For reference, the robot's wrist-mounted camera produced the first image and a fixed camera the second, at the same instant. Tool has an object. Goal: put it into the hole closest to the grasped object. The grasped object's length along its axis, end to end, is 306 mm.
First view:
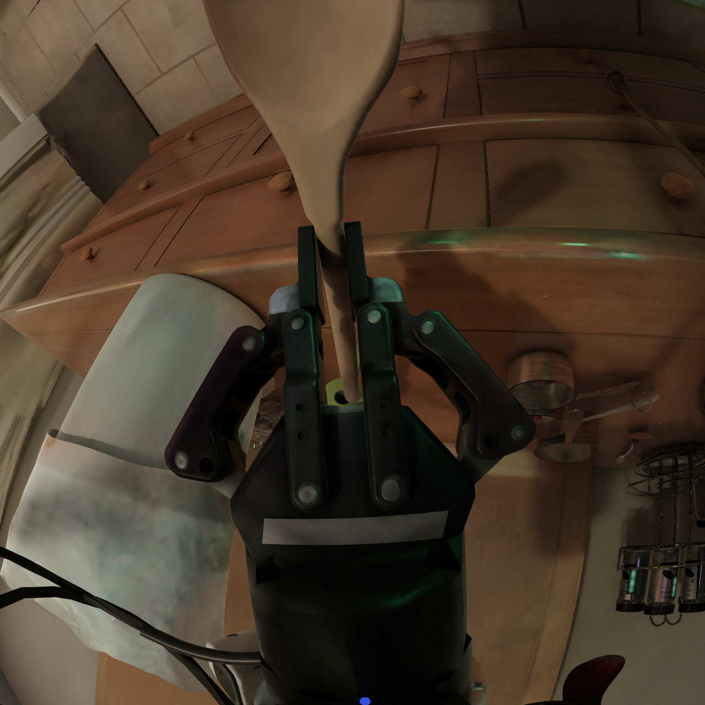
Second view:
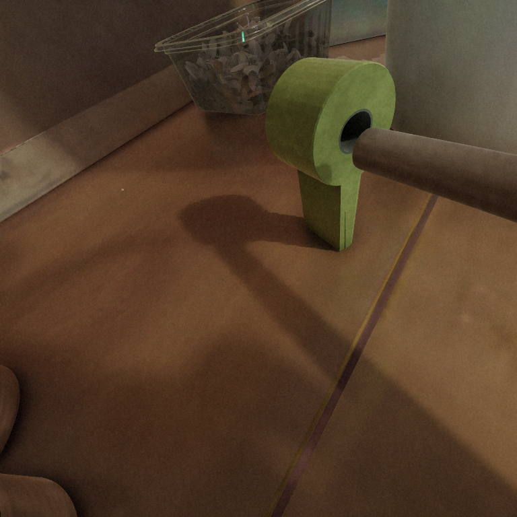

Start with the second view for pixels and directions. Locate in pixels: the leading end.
(360, 147)

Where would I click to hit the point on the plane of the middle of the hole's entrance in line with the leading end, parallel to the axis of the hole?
(335, 138)

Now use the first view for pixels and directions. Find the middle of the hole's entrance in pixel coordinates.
(342, 397)

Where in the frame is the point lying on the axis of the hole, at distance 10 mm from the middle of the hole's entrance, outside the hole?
(342, 393)

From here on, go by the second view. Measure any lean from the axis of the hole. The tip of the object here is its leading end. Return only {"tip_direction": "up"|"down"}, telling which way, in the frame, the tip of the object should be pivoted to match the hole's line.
{"tip_direction": "up"}

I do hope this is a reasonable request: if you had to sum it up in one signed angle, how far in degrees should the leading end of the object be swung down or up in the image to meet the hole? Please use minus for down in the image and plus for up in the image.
+3°

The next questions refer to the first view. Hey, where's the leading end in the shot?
(352, 397)

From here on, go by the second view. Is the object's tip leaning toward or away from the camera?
It's leaning toward the camera.

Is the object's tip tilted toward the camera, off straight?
Yes.

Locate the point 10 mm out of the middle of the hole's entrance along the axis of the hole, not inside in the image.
(381, 139)

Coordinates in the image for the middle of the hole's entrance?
(355, 132)

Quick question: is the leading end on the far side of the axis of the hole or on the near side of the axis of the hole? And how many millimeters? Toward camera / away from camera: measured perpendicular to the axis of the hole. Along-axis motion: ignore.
Near side, 8.6 mm

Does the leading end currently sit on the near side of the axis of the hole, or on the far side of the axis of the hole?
Near side

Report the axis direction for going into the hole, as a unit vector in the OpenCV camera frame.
[-0.53, -0.55, 0.65]

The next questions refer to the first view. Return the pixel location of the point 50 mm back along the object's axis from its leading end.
(348, 372)

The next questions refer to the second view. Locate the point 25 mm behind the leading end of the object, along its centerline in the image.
(450, 170)

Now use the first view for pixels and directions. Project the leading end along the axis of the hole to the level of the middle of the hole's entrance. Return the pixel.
(352, 401)

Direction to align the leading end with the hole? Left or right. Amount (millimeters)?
Left, 8.3 mm

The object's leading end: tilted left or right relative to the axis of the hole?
Right

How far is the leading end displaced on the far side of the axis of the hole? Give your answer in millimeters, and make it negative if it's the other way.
-4.1
